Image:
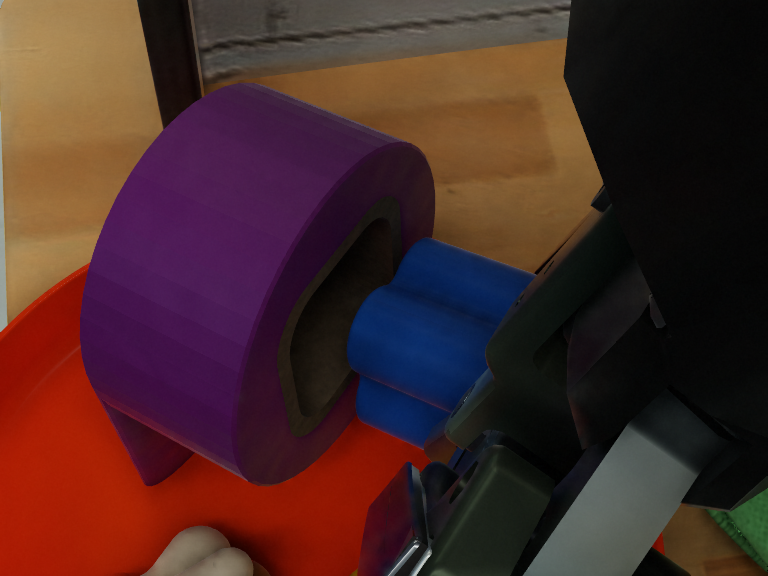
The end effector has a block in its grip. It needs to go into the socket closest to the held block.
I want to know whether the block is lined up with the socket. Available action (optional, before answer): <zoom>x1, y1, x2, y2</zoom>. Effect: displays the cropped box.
<zoom>220, 100, 630, 510</zoom>
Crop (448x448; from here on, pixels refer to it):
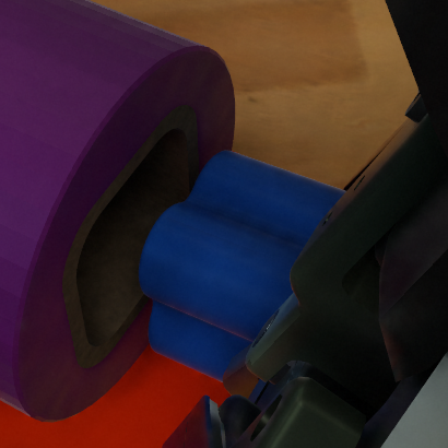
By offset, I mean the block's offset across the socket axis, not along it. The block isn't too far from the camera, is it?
Yes, it is.
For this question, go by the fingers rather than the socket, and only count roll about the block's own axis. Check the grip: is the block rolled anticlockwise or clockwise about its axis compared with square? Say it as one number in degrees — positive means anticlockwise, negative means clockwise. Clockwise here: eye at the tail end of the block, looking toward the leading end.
-15
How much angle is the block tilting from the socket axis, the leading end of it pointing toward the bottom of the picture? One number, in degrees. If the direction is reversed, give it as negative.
3
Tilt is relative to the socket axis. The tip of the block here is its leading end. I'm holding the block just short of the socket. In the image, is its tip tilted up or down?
Down
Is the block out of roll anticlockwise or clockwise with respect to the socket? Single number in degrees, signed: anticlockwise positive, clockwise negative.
-6
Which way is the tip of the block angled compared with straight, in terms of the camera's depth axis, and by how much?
Away from the camera, 6°
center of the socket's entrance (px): (137,239)
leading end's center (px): (192,251)
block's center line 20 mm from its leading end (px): (281,286)
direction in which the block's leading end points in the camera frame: [-0.84, -0.32, 0.44]
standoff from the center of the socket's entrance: 0.51 cm
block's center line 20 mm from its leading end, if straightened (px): (282,293)
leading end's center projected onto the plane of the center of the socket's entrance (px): (170,241)
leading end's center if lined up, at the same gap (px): (160,249)
